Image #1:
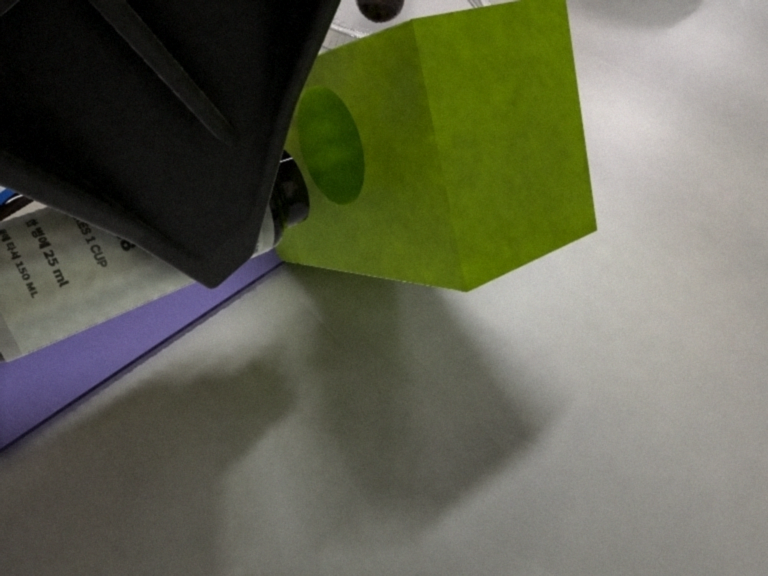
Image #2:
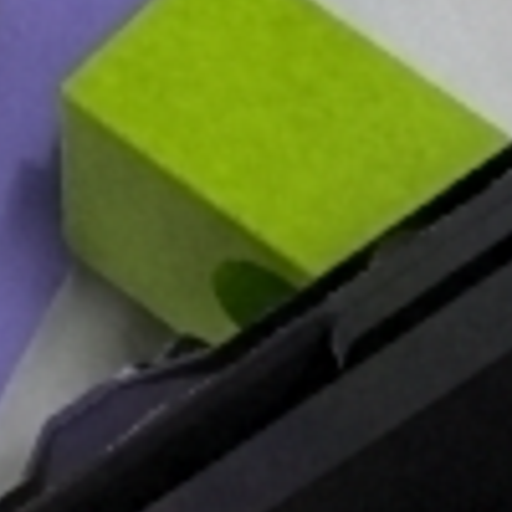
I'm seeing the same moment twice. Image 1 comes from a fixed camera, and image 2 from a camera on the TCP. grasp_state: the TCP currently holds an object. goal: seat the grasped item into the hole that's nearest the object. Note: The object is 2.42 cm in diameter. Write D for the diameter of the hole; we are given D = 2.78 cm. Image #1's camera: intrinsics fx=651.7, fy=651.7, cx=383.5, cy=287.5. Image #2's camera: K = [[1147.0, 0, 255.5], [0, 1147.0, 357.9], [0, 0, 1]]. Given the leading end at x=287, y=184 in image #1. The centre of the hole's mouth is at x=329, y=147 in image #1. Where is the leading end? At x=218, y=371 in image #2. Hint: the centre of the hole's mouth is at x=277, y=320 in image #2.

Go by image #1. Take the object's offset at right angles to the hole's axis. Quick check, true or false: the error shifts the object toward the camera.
False

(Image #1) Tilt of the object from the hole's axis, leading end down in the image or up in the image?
up

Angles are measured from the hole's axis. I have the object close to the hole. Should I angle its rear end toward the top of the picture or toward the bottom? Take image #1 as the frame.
Top

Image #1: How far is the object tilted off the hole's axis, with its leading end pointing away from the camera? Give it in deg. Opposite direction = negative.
-1

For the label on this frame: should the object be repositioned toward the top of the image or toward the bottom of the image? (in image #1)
Top

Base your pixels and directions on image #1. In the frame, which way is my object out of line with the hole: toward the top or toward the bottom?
bottom
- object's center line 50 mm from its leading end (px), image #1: x=66, y=268
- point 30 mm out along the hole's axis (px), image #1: x=209, y=180
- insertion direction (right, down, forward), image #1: [0.79, -0.34, 0.51]
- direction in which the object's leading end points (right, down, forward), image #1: [0.78, -0.40, 0.47]
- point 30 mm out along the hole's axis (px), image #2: x=165, y=454
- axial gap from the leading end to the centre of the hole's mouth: 11 mm
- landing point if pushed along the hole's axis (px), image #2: x=258, y=324
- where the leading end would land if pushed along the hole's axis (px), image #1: x=328, y=172
